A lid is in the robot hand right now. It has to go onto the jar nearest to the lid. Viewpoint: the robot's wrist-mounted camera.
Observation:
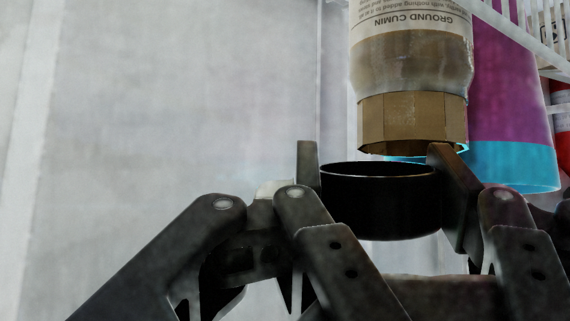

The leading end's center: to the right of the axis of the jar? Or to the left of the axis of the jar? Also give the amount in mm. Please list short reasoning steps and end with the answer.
Leading end at [376, 167], jar at [412, 149]
Gap along the axis ≈ 6.6 mm
Pushed straight on, it lands at [376, 148]
Its miss has a component of 36.5 px to the left
Scale that way ≈ 2.93 px/mm
Offset = 36.5 / 2.93 = 12.5 mm
=> Left, 12.5 mm
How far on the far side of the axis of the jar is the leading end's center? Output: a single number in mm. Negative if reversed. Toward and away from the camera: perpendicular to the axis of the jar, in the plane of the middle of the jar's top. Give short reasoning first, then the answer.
Leading end at [376, 167], jar at [412, 149]
Gap along the axis ≈ 6.6 mm
Pushed straight on, it lands at [376, 148]
Its miss has a component of 1.3 px nearer to the camera
Scale that way ≈ 0.44 px/mm
Offset = 1.3 / 0.44 = 3.0 mm
=> -3.0
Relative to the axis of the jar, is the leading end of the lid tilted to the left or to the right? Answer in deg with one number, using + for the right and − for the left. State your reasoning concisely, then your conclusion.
Leading end at [376, 167]
10 mm back along its center line: [376, 196]
If it were straight, that would be at [376, 197]
The difference has a component of 0.3 px to the left
At about 2.96 px/mm, that's 0.3 / 2.96 = 0.1 mm
Its back end leans asin(0.1 / 10) = 1° that way, so its leading end points to the right
=> 1
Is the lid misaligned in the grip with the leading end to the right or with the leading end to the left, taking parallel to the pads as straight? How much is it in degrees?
Left, 2°
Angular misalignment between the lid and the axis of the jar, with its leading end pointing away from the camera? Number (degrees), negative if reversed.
-14
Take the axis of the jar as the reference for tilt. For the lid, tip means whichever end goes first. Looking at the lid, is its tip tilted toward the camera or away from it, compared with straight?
toward
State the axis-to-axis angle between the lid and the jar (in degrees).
14°
